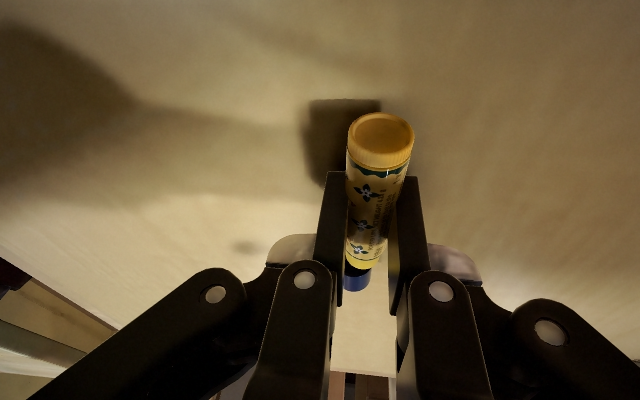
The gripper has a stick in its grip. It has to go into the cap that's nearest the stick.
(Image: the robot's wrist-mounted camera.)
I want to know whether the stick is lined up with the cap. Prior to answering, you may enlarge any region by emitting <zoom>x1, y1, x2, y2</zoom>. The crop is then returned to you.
<zoom>310, 170, 440, 300</zoom>
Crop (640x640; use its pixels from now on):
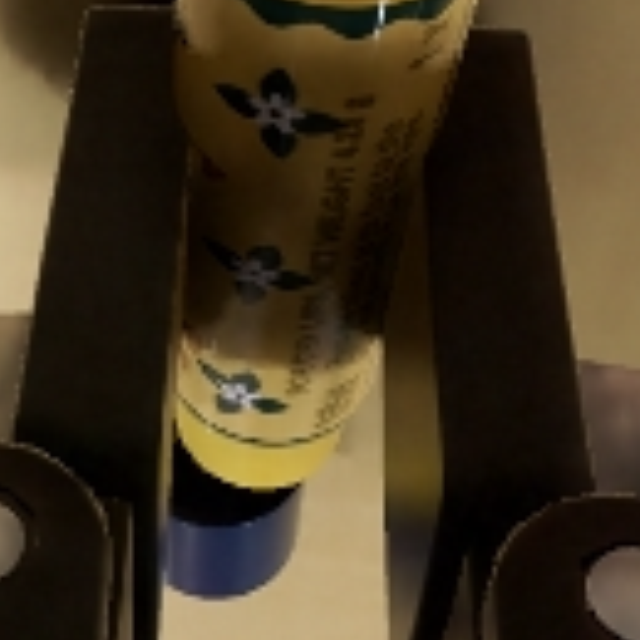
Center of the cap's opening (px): (214, 442)
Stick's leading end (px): (257, 420)
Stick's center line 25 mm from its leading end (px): (282, 257)
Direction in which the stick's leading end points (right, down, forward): [0.04, 0.59, 0.80]
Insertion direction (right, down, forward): [0.07, 0.66, 0.75]
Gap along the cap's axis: 4 mm
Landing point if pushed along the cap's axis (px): (255, 447)
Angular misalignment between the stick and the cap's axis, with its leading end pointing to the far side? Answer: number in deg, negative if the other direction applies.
5
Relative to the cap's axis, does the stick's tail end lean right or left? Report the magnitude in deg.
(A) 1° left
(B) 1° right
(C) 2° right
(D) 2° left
C
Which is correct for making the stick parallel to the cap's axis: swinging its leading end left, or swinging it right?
Right
